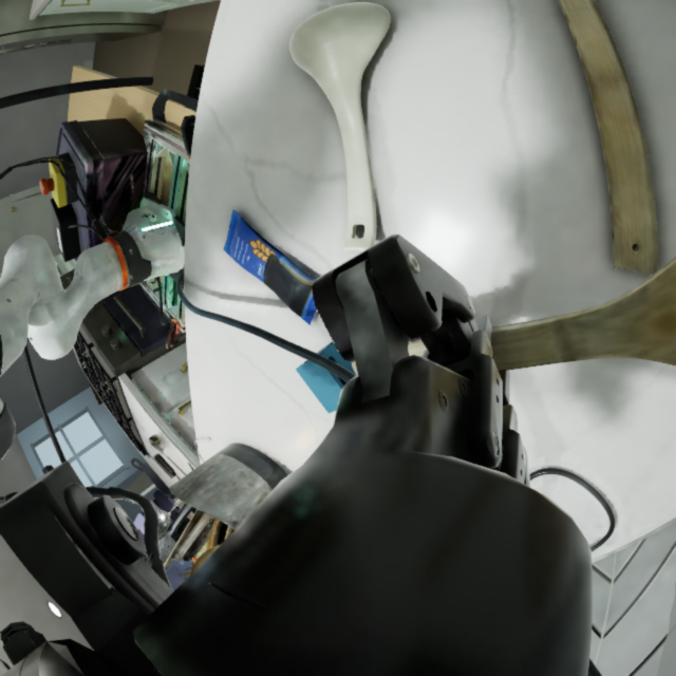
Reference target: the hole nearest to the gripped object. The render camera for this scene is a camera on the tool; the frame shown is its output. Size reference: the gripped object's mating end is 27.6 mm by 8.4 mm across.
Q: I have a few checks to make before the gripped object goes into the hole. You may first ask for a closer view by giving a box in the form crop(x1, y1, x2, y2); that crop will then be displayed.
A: crop(290, 330, 400, 440)
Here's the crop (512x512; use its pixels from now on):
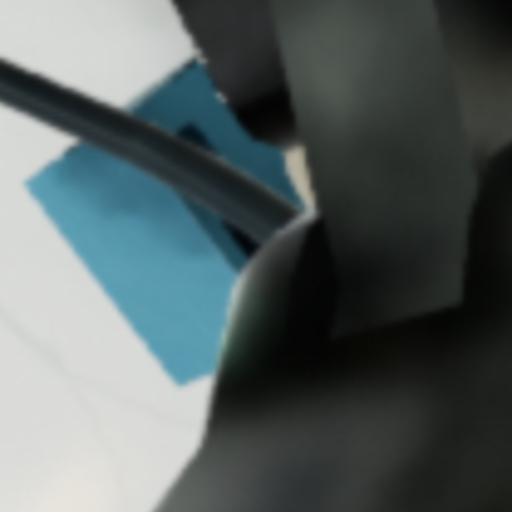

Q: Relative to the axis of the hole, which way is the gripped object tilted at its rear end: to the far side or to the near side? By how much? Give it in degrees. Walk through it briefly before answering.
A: Leading end at [308, 176]
10 mm back along its center line: [343, 172]
If it were straight, that would be at [346, 156]
The difference has a component of 8.5 px to the near side
At about 4.19 px/mm, that's 8.5 / 4.19 = 2.0 mm
Its rear end leans asin(2.0 / 10) = 12° that way, so its leading end points to the far side
Answer: Near side, 12°

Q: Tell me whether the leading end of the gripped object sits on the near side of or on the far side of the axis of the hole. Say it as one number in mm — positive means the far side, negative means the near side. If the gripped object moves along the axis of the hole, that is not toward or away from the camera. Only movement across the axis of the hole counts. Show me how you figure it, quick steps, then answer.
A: Leading end at [308, 176], hole at [224, 194]
Gap along the axis ≈ 24.4 mm
Pushed straight in, it lands at [224, 220]
Its miss has a component of 12.8 px to the near side
Scale that way ≈ 4.11 px/mm
Offset = 12.8 / 4.11 = 3.1 mm
Answer: -3.1

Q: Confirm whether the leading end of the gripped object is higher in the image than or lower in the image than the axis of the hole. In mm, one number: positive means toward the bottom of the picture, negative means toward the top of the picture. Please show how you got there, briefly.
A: Leading end at [308, 176], hole at [224, 194]
Gap along the axis ≈ 24.4 mm
Pushed straight in, it lands at [224, 220]
Its miss has a component of 23.1 px toward the bottom of the picture
Scale that way ≈ 5.48 px/mm
Offset = 23.1 / 5.48 = 4.2 mm
Answer: +4.2

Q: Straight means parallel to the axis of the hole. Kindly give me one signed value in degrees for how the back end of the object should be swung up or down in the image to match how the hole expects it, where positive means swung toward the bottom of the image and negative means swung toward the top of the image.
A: -13°

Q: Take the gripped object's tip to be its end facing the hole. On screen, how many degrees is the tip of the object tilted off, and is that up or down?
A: 13°, up

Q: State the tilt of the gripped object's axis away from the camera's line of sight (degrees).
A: 35°

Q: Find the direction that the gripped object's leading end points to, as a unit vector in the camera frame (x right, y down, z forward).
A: [-0.53, 0.13, 0.84]
